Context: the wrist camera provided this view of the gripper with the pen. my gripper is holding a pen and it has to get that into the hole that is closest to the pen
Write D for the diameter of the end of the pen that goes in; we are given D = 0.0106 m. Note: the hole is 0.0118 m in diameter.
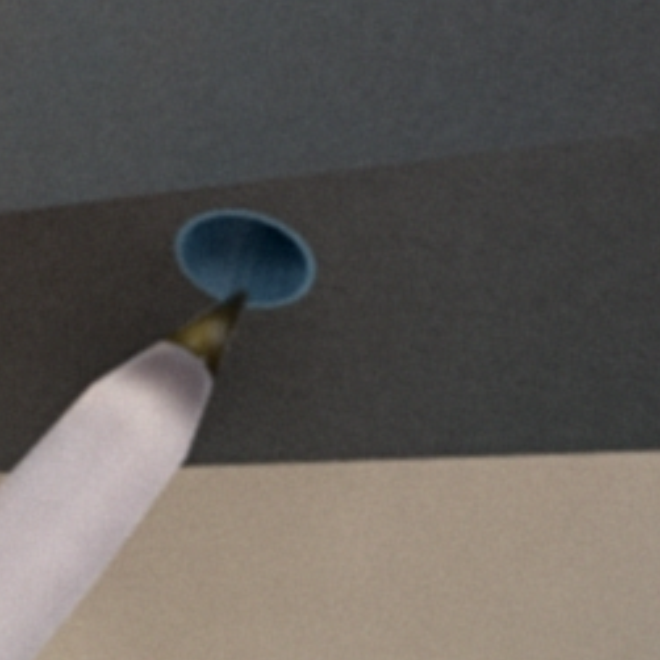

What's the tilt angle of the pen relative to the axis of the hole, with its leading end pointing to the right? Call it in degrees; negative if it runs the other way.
18

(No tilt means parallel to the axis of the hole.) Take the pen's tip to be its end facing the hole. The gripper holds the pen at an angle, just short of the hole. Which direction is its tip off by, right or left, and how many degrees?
Right, 18 degrees

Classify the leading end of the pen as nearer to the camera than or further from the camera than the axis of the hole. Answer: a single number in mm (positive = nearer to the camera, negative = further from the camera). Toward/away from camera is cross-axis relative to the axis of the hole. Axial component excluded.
4.3

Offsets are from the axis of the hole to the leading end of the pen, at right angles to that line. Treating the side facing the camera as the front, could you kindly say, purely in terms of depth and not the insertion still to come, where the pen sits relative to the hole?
In front of it

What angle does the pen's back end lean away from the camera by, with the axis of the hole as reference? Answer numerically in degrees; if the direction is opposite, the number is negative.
6

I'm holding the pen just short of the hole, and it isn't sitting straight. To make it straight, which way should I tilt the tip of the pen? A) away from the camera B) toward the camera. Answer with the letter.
A

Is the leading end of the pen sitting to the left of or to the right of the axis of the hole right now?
right
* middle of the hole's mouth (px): x=244, y=259
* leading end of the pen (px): x=243, y=292
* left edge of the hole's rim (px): x=181, y=240
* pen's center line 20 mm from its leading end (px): x=114, y=450
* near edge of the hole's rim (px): x=257, y=217
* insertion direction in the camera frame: [0.35, -0.69, 0.64]
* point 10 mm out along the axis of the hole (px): x=218, y=340
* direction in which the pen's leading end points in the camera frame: [0.63, -0.63, 0.46]
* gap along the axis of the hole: 7.5 mm
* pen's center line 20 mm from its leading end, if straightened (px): x=188, y=471
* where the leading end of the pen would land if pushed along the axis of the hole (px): x=262, y=232
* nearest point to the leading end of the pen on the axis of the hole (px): x=225, y=319
